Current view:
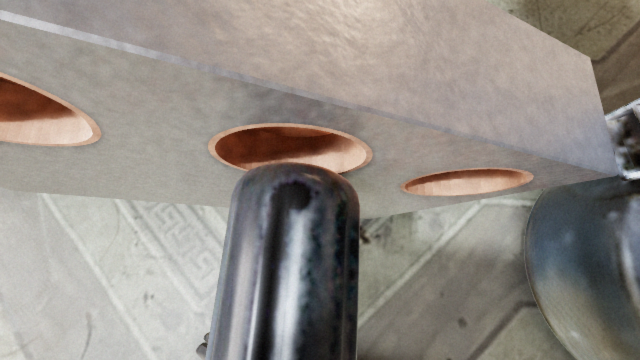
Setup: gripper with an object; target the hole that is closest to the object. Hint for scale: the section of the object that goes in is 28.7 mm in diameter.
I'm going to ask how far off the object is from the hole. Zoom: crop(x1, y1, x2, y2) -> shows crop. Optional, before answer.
crop(120, 10, 470, 360)
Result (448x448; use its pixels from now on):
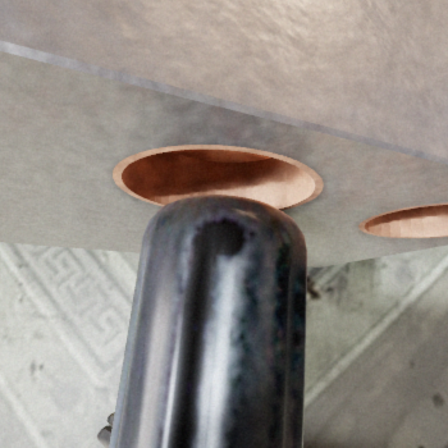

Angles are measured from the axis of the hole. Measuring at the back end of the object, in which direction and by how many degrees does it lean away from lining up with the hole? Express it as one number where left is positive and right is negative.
+3.8°

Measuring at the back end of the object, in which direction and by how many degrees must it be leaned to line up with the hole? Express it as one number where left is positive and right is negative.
-3.8°

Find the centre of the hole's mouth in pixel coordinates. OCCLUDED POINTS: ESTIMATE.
(220, 189)

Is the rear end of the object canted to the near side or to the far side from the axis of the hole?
Near side

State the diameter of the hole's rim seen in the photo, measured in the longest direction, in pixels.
193

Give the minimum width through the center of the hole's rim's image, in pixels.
63

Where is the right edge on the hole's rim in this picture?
(312, 193)

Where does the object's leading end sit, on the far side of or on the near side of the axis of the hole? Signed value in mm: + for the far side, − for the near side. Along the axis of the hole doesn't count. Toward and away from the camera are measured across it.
9

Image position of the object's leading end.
(229, 211)

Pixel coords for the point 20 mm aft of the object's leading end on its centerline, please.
(217, 324)

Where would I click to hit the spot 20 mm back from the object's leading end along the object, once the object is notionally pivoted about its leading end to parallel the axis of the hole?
(225, 324)
